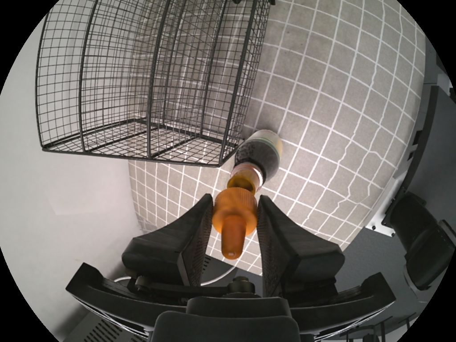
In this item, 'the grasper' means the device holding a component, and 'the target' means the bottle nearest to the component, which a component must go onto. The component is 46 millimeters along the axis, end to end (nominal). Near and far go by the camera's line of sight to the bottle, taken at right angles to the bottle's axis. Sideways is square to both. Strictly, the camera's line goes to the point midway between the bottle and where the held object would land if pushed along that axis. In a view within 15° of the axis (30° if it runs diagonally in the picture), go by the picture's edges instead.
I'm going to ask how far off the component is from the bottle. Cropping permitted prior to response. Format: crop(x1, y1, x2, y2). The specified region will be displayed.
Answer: crop(160, 170, 280, 290)
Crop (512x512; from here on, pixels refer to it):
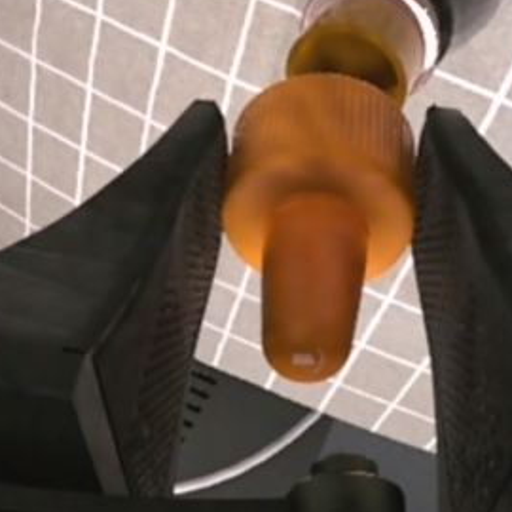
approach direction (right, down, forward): [0.34, -0.38, 0.86]
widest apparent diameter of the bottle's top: 126 px
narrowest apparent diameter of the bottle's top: 106 px
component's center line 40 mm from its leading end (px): (305, 335)
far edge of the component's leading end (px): (288, 210)
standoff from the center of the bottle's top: 21 mm
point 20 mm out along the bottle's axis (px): (312, 136)
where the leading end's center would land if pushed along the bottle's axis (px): (355, 91)
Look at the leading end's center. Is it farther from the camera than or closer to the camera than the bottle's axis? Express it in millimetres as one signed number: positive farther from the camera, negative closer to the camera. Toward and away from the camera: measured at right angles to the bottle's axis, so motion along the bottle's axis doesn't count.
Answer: 1
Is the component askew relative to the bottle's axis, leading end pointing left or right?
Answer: left
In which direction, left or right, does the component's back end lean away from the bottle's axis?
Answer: right
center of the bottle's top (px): (344, 81)
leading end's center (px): (323, 150)
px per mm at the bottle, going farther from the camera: 4.3
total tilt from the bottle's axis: 15°
